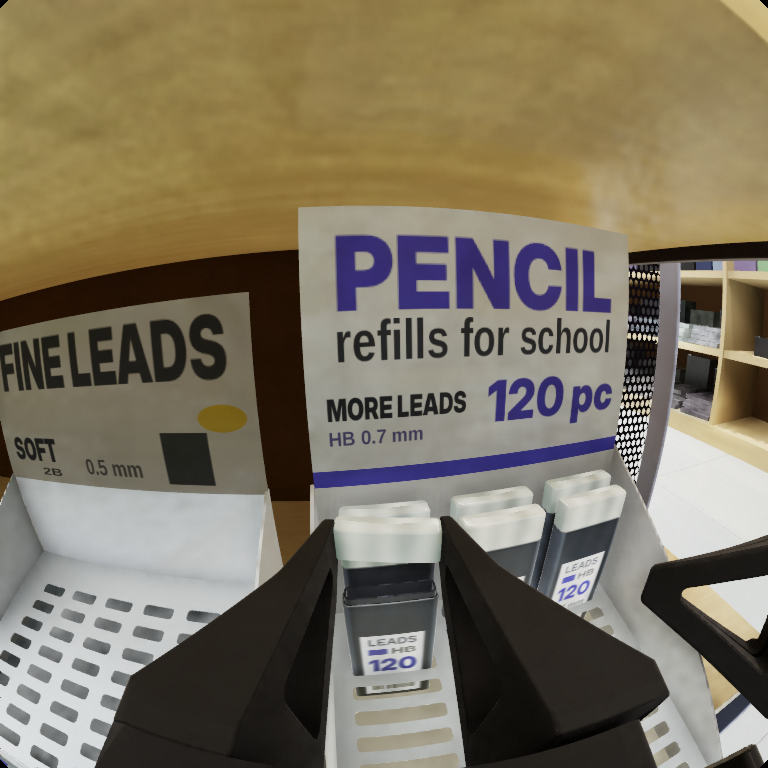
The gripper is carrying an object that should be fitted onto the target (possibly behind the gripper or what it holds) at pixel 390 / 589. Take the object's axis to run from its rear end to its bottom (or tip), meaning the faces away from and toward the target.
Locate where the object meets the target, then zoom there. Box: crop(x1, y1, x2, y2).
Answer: crop(310, 480, 500, 670)
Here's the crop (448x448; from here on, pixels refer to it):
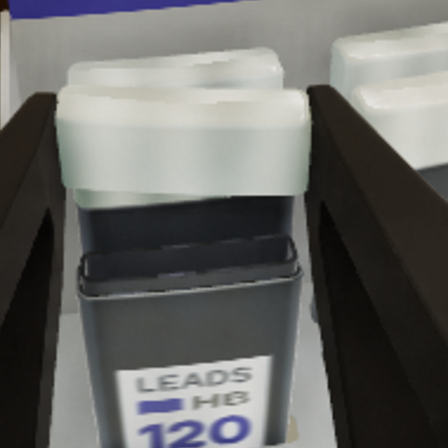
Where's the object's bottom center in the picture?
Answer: (183, 175)
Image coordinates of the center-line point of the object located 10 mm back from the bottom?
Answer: (181, 116)
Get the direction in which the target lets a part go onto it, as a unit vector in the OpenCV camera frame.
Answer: [0.02, 0.98, 0.22]
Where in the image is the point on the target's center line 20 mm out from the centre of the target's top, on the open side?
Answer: (187, 150)
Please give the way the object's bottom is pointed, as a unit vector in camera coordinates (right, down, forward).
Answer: [0.03, 0.97, 0.25]
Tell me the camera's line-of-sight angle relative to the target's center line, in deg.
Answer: 45.4
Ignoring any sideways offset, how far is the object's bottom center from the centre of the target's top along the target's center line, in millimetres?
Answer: 15.9 mm
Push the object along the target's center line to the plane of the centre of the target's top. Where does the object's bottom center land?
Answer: (185, 259)
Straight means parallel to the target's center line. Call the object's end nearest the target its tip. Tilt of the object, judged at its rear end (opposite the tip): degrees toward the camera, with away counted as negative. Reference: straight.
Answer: 1.8°
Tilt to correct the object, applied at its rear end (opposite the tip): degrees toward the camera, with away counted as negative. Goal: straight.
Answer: -1.8°
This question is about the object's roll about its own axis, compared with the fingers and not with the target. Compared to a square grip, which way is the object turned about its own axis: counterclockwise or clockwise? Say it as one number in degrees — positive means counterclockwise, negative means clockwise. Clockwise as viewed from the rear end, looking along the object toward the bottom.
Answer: -5.8
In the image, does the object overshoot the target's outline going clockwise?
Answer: Yes.
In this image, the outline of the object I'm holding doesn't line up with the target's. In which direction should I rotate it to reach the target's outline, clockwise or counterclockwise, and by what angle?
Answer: Counterclockwise, 11.5°.
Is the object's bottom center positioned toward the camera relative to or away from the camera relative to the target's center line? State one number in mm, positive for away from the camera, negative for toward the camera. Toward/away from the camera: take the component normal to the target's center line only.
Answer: -0.1
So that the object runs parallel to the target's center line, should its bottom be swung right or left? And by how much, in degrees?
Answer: 1.0° left
